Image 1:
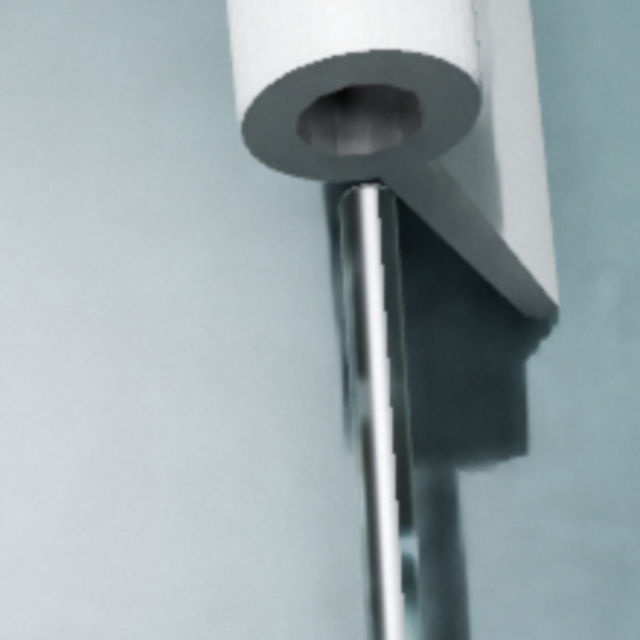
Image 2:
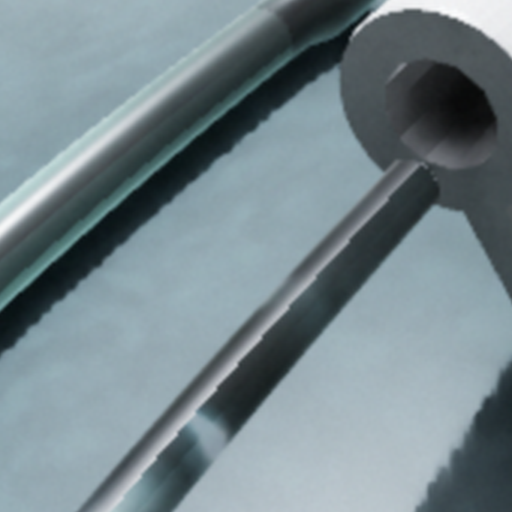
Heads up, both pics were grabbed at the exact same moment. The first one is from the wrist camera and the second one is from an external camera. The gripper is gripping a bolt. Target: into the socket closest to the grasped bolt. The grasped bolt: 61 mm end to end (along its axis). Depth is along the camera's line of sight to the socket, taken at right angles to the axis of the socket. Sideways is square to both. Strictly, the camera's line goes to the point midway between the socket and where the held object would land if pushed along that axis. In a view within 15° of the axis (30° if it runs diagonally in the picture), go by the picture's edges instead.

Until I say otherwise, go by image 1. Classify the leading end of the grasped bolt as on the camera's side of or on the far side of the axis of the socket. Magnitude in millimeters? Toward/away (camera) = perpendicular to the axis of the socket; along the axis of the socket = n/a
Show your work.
Image 1: leading end at [366, 194], socket at [361, 121]
Image 2: leading end at [418, 179], socket at [440, 115]
Let g be the gap along the axis, d the offset away from image 1's camera, and s the offset to the right in image 1
s ≈ -0.1 mm
In image 1 it looks 5.1 mm out along the axis: 0.88 g + 0.48 d = 5.1
In image 2 it looks 2.0 mm across the axis (right is positive): 0.65 d + 0.76 s = 2.0
Solving: g = 4.1 mm, d = 3.2 mm
Answer: Far side, 3.2 mm

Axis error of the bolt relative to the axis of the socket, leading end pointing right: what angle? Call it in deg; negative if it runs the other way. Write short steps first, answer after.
Leading end at [366, 194]
30 mm back along its center line: [390, 584]
If it were straight, that would be at [403, 583]
The difference has a component of 12.3 px left
At about 13.22 px/mm, that's 12.3 / 13.22 = 0.9 mm
Its tail end leans asin(0.9 / 30) = 2° that way, so its leading end points right
Answer: 2
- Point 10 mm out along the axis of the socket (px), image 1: [373, 253]
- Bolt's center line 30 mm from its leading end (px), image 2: [165, 464]
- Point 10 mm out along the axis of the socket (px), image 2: [372, 189]
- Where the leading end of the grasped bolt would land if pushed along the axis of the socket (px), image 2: [443, 150]
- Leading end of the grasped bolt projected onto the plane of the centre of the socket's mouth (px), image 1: [361, 143]
